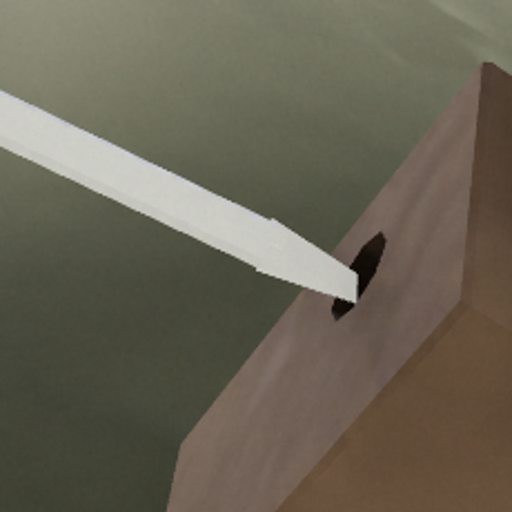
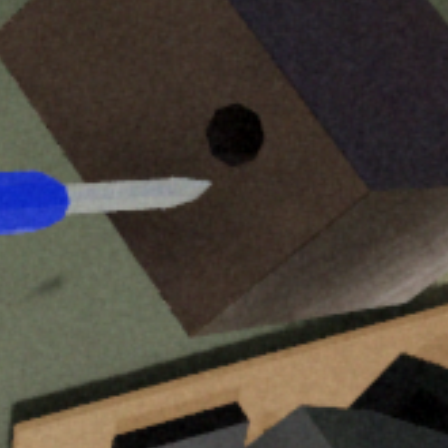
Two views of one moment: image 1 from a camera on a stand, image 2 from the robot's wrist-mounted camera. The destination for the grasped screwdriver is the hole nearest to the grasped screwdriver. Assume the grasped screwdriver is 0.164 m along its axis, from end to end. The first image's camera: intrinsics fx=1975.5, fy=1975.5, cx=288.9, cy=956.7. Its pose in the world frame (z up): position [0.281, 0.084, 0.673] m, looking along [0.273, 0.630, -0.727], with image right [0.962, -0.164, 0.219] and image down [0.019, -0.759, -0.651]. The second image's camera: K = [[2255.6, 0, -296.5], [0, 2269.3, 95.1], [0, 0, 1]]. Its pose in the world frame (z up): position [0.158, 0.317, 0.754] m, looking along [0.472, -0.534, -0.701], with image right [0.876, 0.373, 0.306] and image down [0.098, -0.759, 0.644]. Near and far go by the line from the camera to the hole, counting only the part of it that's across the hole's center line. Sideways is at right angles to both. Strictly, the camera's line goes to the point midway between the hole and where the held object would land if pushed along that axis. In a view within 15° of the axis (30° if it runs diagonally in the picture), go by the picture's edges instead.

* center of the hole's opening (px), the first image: [358, 276]
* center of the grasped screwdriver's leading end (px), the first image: [356, 288]
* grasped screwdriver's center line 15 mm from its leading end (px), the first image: [153, 191]
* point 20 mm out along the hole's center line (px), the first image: [106, 117]
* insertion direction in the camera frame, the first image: [0.84, 0.39, 0.39]
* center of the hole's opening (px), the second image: [234, 134]
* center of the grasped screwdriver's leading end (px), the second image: [204, 190]
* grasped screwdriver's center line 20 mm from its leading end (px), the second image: [93, 197]
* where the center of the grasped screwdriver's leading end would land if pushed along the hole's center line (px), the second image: [210, 190]
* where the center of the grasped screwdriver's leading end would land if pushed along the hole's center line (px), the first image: [375, 300]

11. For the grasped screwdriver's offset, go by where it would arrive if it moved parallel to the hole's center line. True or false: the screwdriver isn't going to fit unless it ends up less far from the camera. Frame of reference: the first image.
False

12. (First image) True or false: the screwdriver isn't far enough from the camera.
True

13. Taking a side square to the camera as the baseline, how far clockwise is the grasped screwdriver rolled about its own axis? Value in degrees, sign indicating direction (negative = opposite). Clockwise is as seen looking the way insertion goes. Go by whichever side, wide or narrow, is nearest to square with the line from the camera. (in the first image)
+35

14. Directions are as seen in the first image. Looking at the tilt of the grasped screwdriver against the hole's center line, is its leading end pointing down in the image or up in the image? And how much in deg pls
6° up

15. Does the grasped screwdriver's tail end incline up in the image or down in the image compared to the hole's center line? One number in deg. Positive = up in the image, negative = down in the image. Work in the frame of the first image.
-6
